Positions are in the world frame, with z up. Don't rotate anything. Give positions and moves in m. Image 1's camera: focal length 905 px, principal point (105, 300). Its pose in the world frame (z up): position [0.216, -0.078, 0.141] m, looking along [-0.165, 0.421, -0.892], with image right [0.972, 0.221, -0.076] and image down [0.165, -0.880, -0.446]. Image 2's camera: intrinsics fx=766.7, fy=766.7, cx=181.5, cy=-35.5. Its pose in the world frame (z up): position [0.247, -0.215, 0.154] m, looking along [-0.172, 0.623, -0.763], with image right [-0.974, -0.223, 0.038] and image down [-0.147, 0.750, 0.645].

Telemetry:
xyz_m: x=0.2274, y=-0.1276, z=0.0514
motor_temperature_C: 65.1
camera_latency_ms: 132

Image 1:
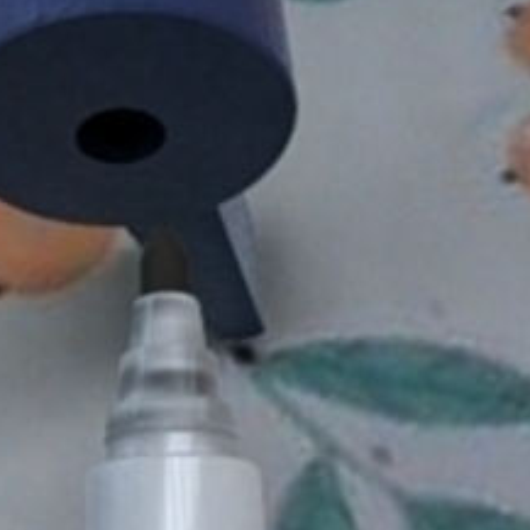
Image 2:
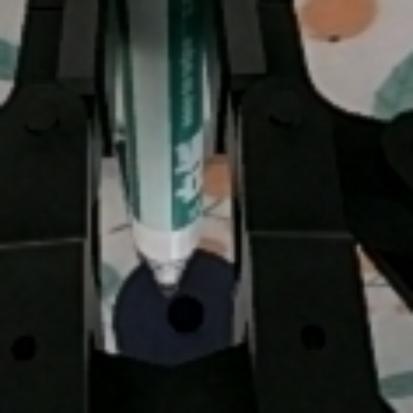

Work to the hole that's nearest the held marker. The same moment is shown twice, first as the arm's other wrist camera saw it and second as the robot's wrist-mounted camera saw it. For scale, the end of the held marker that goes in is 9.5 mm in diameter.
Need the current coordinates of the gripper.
x=0.2274, y=-0.1276, z=0.0514
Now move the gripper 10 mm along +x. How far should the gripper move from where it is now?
x=0.0100, y=0.0000, z=0.0000
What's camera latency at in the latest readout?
132 ms
